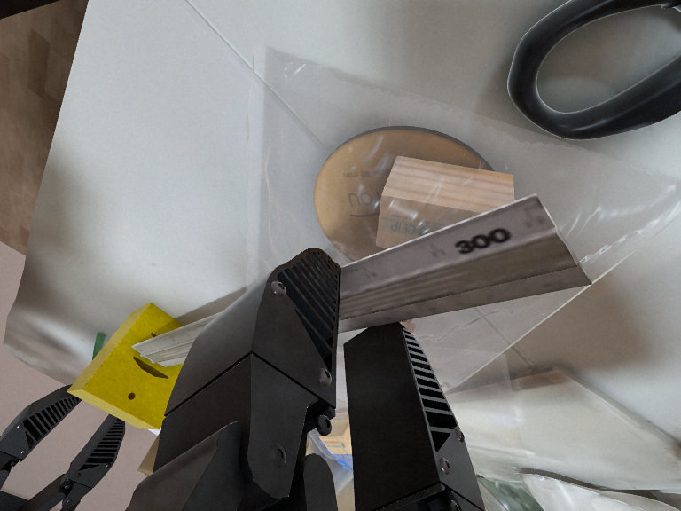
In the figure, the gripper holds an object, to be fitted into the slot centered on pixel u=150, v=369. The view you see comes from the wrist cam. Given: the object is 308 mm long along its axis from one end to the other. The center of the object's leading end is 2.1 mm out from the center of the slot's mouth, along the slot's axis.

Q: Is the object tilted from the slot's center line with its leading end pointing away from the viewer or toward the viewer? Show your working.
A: If it were straight, the object would be seen about 20° from end-on
It's seen about 16° from end-on
Its tail end leans 20 - 16 = 4° toward the viewer, so its leading end points away from the viewer
Answer: Away
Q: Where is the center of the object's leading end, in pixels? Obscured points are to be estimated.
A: [148, 357]
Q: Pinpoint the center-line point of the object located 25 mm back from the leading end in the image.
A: [158, 354]
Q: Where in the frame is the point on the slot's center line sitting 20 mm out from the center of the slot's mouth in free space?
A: [159, 367]
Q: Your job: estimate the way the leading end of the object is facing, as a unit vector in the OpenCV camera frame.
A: [-0.68, 0.28, 0.68]
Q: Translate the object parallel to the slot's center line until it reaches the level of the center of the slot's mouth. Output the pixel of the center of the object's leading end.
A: [147, 357]
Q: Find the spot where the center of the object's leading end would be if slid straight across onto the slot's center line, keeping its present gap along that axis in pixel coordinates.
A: [151, 369]
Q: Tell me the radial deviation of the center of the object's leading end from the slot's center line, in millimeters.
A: 9.9
